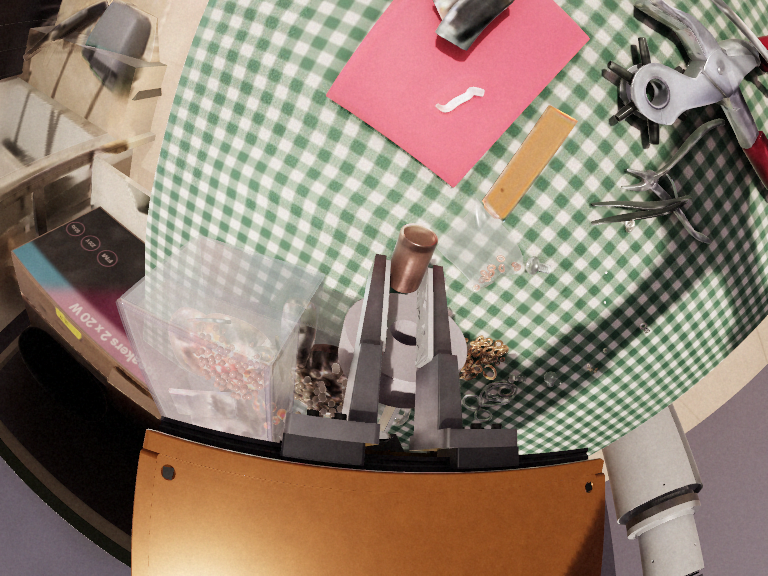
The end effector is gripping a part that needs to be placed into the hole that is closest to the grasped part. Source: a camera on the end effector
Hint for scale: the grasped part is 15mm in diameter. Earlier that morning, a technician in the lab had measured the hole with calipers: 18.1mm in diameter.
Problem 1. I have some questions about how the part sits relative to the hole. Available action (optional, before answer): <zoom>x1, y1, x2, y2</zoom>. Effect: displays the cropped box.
<zoom>270, 180, 480, 390</zoom>
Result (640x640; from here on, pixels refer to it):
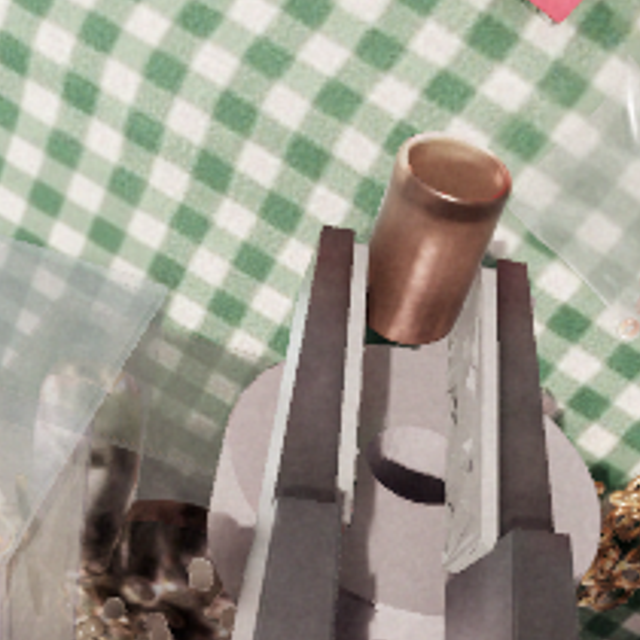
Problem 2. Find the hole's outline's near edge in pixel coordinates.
(409, 500)
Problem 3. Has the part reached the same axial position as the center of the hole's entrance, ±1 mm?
No
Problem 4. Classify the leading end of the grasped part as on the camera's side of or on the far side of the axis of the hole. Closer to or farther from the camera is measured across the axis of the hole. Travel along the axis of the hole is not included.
Camera's side
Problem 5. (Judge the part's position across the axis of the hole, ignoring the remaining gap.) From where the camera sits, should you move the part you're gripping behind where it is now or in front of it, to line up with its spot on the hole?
Behind
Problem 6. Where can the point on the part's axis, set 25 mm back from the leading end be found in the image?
(455, 170)
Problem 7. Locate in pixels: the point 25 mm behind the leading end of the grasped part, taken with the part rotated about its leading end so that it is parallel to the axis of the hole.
(454, 153)
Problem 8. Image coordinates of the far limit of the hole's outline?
(431, 430)
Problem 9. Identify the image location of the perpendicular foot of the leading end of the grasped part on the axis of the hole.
(477, 317)
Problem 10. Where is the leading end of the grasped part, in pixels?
(403, 310)
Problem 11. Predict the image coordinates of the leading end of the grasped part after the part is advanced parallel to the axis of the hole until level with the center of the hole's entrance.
(352, 461)
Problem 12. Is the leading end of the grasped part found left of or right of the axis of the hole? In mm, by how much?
Left, 10.4 mm
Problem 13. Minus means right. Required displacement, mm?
-10.4 mm
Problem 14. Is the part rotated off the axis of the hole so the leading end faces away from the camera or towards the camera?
Away
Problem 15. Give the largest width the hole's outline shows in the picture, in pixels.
113 px
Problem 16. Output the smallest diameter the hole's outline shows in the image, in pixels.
73 px
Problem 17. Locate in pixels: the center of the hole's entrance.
(420, 464)
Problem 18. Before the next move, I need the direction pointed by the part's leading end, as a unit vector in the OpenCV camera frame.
[-0.22, 0.69, 0.69]
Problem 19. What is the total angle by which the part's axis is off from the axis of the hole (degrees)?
9°
